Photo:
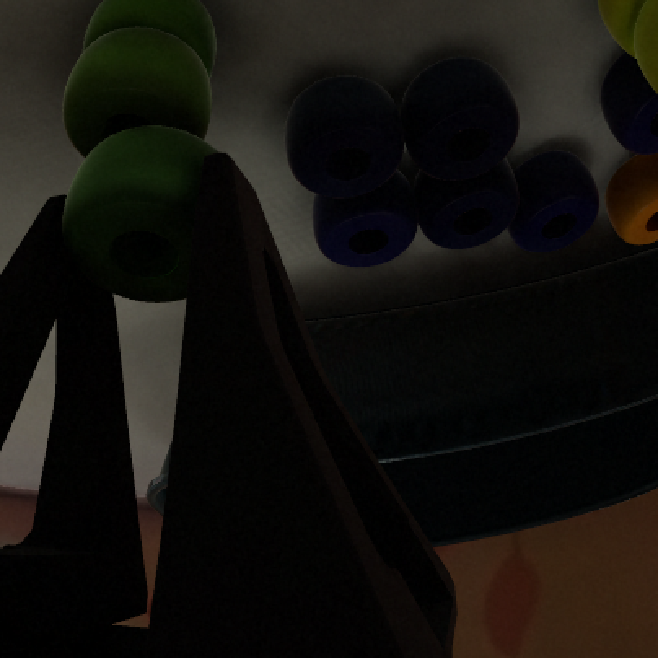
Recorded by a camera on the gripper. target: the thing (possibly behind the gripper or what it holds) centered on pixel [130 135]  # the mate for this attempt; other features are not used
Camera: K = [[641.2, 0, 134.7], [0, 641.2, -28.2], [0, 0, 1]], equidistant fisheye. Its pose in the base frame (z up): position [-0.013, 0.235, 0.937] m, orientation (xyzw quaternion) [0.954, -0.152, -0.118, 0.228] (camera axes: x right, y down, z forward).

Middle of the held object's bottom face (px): (161, 180)
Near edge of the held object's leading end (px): (174, 122)
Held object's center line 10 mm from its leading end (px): (152, 219)
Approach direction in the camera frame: [0.16, -0.47, 0.87]
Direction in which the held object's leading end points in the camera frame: [0.17, -0.36, 0.92]
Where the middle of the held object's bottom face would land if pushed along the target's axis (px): (166, 147)
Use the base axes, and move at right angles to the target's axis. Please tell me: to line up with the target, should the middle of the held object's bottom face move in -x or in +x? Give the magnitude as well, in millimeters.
6 mm -x
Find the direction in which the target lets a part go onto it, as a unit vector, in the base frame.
[0.00, 0.00, -1.00]
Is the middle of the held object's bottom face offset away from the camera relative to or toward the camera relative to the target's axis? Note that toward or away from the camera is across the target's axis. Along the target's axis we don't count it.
Away
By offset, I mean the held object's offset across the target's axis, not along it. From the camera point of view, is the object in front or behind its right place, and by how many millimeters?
Behind, 1 mm
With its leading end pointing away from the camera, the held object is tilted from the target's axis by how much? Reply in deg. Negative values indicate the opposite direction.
7
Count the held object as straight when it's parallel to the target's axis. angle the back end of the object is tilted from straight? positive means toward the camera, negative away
+7°
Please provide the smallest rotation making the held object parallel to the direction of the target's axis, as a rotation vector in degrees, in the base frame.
[7, -1, 0]
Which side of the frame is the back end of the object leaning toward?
Left
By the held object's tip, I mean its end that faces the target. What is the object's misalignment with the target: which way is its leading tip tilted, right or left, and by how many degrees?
Right, 2 degrees
